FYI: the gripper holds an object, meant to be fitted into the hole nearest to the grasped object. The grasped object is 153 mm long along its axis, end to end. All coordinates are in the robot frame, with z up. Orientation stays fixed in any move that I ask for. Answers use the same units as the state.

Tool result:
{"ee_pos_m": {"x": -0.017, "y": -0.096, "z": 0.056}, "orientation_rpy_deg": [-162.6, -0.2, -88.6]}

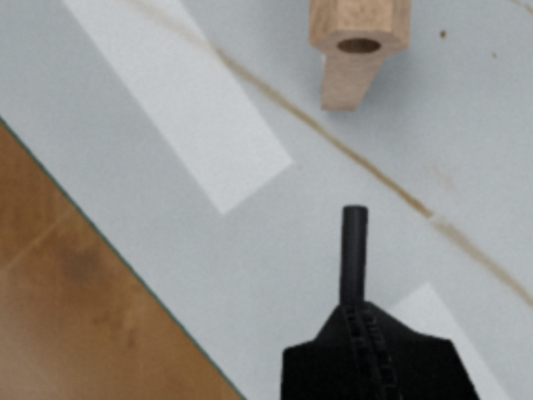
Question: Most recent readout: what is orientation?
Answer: [-162.6, -0.2, -88.6]

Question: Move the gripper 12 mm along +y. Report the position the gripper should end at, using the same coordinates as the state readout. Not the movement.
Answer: {"x": -0.017, "y": -0.084, "z": 0.056}
